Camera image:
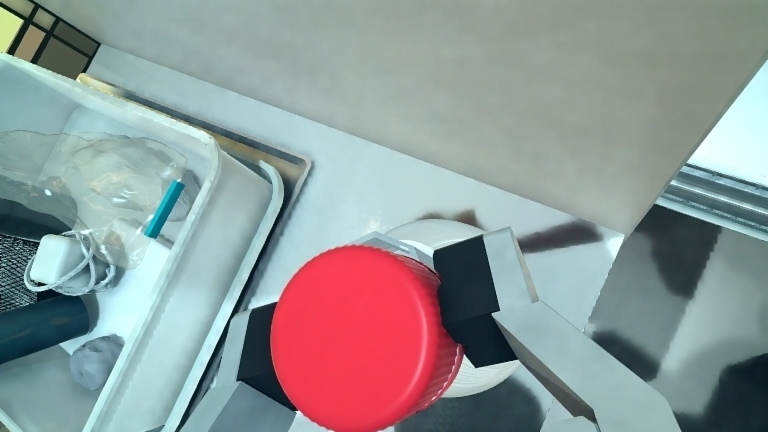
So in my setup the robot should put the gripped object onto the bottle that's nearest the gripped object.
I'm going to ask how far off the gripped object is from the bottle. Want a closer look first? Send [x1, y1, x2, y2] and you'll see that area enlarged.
[200, 92, 540, 432]
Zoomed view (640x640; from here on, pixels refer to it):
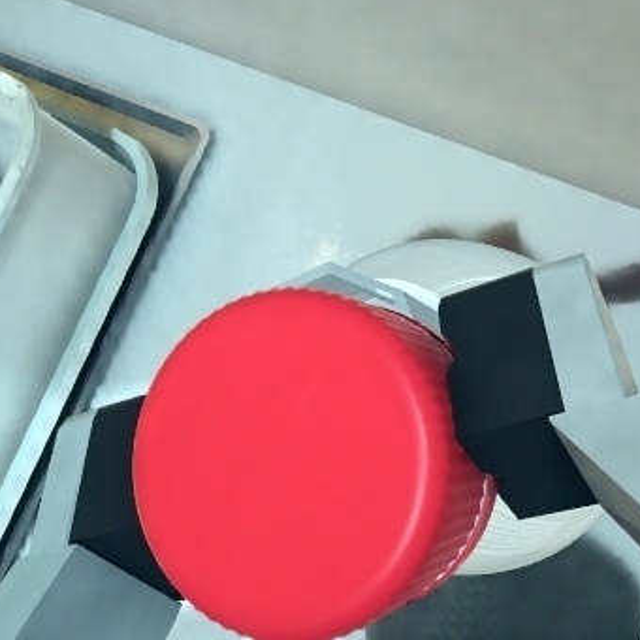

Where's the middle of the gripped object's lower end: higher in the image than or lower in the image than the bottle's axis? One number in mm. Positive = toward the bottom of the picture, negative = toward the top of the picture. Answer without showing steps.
+8.6

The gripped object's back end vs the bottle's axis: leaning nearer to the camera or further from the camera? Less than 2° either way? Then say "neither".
neither

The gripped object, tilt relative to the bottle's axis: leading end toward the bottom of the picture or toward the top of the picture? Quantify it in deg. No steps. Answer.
1.3° up

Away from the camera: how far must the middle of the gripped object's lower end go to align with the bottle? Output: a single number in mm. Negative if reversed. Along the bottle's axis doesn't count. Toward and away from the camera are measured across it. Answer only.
+6.5

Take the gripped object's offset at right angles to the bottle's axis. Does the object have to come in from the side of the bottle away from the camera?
No

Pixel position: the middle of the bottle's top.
(324, 370)

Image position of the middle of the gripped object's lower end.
(356, 452)

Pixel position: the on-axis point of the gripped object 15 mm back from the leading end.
(302, 456)

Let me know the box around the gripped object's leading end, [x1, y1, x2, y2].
[227, 308, 501, 607]

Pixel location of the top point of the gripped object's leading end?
(372, 308)

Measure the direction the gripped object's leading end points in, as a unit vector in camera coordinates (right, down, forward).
[0.34, 0.21, 0.91]

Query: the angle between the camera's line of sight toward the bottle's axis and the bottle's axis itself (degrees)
22.1

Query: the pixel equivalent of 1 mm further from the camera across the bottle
7.9

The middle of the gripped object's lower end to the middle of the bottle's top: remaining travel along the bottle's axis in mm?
3.9 mm

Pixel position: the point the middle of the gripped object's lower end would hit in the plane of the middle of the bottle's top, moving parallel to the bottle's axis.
(368, 452)

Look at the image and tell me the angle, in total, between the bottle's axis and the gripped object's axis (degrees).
1.3
